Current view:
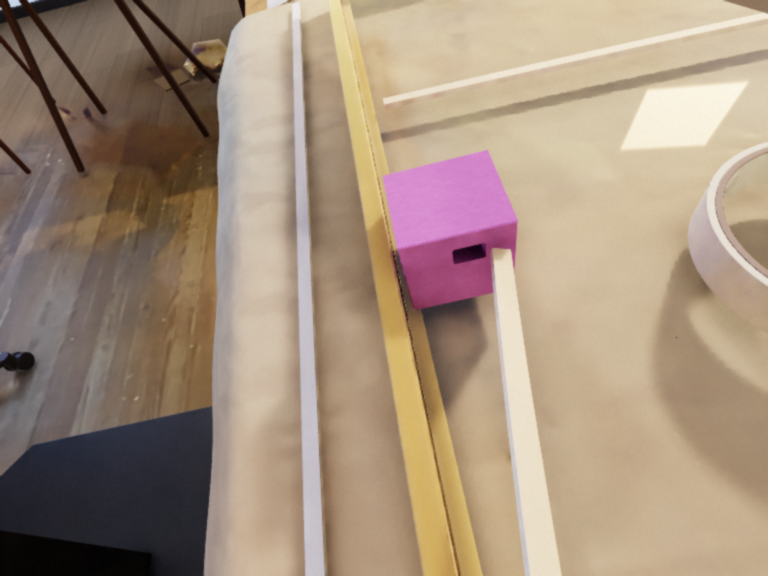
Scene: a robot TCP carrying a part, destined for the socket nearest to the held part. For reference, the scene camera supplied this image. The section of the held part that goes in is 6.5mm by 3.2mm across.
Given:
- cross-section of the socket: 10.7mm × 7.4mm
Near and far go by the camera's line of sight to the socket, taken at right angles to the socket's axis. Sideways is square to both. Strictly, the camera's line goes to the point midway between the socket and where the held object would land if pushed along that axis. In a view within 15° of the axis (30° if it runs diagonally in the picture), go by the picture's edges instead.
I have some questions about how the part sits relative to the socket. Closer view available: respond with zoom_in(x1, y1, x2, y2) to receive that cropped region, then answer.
zoom_in(410, 180, 550, 320)
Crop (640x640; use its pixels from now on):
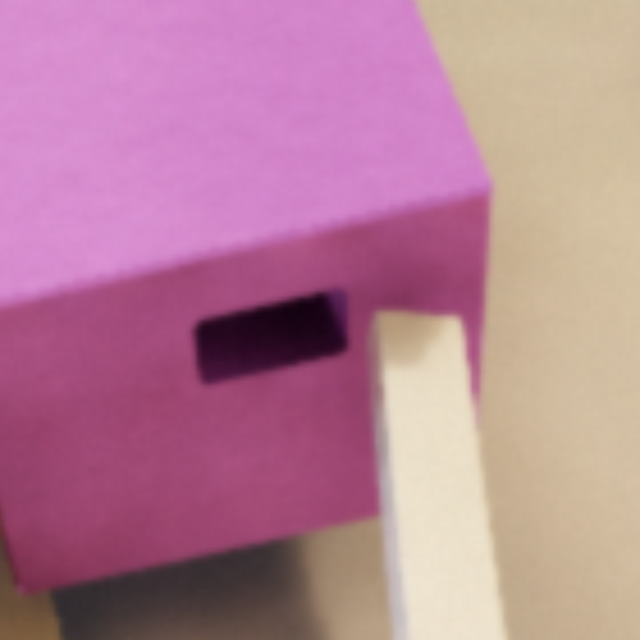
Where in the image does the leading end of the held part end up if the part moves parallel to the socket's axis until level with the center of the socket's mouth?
(399, 293)
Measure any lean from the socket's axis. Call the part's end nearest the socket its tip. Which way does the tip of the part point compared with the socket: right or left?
Right
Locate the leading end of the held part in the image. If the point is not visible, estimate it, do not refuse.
(413, 330)
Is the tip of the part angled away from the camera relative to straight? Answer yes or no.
yes
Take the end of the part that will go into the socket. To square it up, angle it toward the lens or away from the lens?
Toward the lens
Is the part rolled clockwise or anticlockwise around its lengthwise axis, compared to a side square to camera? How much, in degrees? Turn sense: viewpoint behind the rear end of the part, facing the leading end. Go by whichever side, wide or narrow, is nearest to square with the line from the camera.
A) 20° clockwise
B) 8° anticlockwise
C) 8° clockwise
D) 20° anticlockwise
A
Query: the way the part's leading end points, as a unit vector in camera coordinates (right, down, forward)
[0.06, -0.73, 0.68]
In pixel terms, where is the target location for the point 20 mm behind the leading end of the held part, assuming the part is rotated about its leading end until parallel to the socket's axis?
(504, 571)
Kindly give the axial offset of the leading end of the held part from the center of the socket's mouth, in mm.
3.4 mm
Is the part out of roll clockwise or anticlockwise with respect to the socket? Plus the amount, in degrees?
clockwise, 14°
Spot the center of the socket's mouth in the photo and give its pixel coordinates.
(271, 337)
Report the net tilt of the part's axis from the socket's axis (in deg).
13°
